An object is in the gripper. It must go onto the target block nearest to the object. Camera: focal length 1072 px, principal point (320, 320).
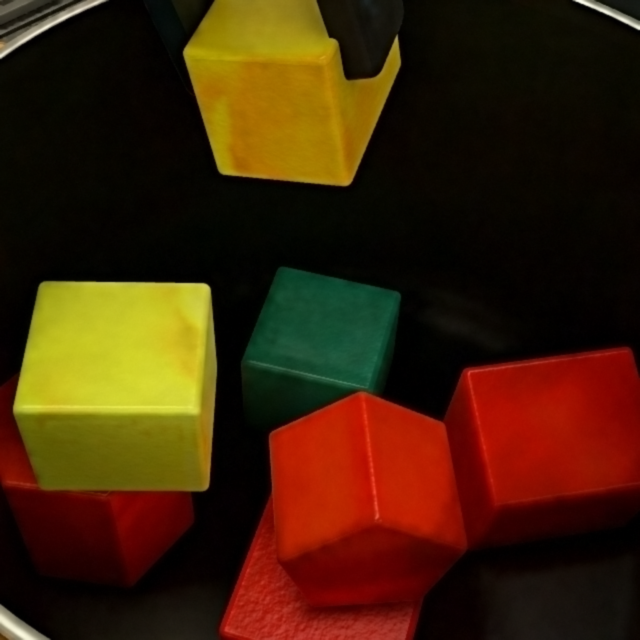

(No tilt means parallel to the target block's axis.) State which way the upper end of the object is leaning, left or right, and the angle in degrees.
Left, 11 degrees

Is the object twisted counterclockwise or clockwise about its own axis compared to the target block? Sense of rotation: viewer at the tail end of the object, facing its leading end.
clockwise

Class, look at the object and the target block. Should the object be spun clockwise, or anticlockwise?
anticlockwise

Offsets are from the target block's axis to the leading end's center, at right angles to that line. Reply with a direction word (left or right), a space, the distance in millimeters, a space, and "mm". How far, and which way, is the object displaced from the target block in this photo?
left 3.8 mm

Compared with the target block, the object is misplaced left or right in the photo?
Left

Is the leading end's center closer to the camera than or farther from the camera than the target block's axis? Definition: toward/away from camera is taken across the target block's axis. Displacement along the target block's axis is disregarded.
farther

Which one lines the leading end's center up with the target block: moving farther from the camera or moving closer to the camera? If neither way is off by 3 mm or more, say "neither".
closer

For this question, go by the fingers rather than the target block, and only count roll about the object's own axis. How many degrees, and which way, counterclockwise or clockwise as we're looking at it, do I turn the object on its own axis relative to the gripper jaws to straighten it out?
2 degrees counterclockwise

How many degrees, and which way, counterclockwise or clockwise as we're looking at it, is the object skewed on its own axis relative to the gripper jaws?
2 degrees clockwise

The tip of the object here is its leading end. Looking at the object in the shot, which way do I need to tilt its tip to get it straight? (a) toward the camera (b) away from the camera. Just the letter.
b
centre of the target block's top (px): (323, 325)
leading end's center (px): (313, 117)
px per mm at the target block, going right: 4.3
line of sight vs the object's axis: 53°
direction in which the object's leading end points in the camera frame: [0.16, 0.66, 0.73]
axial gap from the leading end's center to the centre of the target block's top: 51.9 mm
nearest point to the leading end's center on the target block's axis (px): (331, 160)
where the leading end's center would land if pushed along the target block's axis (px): (308, 284)
